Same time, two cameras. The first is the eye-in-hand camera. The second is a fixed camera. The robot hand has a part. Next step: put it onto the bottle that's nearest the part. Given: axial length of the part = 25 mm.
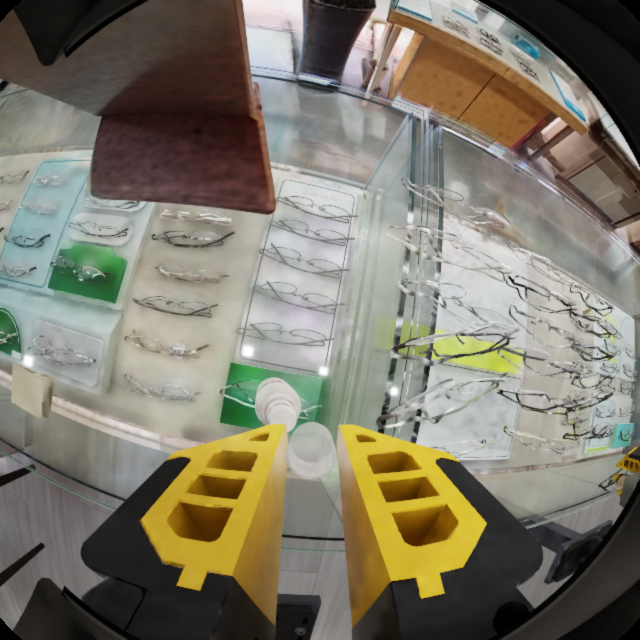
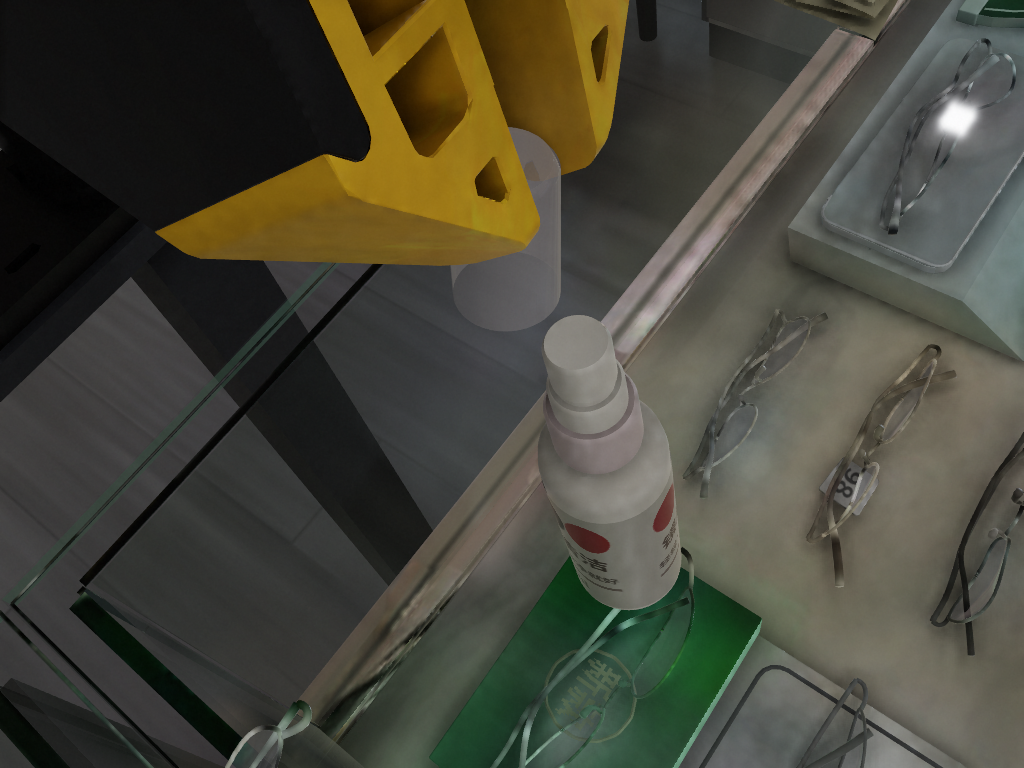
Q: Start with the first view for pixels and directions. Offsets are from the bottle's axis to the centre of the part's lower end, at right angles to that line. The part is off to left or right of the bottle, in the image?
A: Right
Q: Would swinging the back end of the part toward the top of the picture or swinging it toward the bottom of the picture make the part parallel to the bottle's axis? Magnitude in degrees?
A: Down, 4.8 deg
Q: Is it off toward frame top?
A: No
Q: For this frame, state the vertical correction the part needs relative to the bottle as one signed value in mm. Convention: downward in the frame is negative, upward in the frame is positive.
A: +4 mm
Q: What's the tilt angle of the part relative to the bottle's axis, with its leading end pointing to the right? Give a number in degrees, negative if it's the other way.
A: 8.9
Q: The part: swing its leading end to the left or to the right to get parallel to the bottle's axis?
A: Left
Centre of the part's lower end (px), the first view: (311, 442)
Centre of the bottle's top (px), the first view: (283, 420)
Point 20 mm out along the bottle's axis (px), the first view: (285, 430)
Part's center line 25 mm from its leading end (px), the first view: (311, 456)
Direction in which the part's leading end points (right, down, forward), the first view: [-0.02, 0.22, 0.97]
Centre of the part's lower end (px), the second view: (506, 290)
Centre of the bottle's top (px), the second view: (576, 341)
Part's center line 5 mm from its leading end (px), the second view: (505, 267)
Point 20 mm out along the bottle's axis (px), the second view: (561, 272)
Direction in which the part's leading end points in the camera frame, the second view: [0.03, 0.60, 0.80]
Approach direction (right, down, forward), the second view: [0.17, 0.51, 0.84]
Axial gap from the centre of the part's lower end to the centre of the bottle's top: 26 mm
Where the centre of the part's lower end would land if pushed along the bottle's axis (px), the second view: (533, 377)
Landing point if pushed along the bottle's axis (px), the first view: (303, 428)
